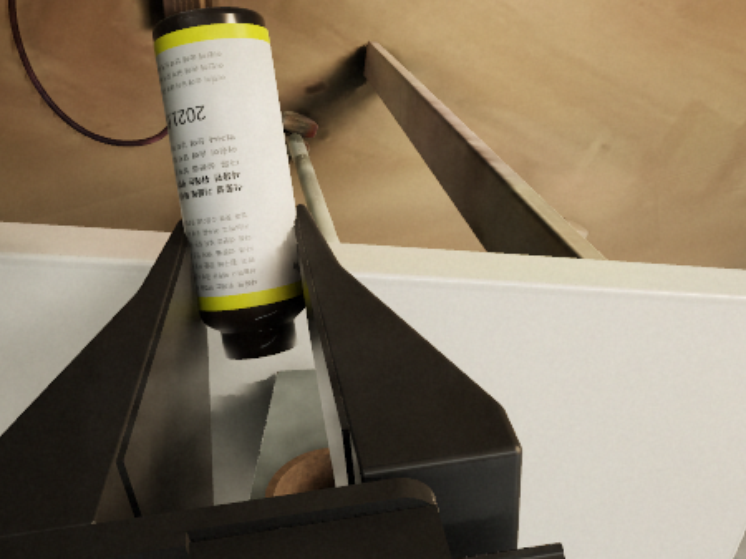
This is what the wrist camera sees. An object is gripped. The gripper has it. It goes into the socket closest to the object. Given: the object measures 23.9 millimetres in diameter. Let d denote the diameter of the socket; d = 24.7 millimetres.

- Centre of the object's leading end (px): (261, 349)
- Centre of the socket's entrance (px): (327, 490)
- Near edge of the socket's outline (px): (335, 532)
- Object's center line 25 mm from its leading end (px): (243, 235)
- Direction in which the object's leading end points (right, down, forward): [0.15, 0.99, 0.07]
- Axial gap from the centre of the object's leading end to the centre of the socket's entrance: 35 mm
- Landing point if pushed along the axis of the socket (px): (281, 474)
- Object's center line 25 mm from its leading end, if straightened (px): (244, 244)

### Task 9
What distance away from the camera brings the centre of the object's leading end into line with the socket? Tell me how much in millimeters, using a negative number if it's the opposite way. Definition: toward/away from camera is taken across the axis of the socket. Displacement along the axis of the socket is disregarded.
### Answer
-8

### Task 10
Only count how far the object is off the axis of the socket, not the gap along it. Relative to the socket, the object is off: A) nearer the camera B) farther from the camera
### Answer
B

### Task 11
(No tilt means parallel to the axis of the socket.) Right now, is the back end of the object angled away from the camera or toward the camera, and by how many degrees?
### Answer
Away from the camera, 19 degrees

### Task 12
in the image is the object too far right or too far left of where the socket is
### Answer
too far left

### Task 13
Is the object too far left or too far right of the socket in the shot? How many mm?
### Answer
Left, 10 mm
